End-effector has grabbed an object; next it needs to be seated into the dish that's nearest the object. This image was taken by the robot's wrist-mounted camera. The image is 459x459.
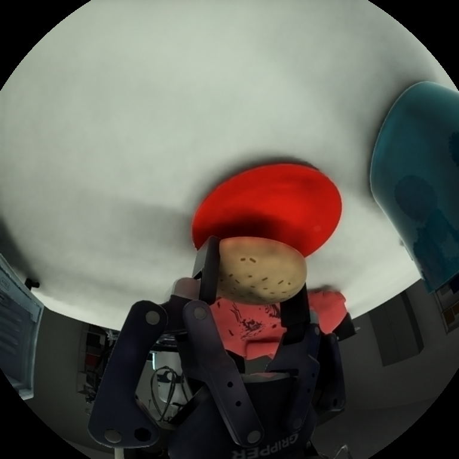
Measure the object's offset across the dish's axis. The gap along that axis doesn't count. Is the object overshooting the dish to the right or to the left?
left
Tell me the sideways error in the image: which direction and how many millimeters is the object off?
Left, 15.5 mm
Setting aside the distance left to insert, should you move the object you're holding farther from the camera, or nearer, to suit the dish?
Nearer
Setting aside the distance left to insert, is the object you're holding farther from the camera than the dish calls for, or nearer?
Farther
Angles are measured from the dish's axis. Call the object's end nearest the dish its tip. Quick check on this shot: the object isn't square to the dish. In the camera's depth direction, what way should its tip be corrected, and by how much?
Away from the camera, 1.8°
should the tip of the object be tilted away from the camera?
yes
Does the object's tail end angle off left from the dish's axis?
yes
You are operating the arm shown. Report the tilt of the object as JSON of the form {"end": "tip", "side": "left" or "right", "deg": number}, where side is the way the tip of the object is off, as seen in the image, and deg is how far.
{"end": "tip", "side": "right", "deg": 14.3}
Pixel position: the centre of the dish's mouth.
(271, 236)
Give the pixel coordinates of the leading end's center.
(253, 264)
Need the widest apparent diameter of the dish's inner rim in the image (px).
132
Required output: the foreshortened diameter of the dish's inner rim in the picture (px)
84
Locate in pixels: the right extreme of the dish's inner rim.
(332, 220)
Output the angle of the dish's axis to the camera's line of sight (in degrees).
53.3
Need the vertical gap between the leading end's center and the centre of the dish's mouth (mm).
11.7
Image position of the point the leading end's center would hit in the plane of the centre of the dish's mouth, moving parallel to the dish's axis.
(250, 249)
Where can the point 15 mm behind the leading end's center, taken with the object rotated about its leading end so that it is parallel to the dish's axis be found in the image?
(257, 285)
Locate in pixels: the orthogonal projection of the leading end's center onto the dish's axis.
(275, 250)
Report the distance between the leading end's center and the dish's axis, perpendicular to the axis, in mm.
18.3
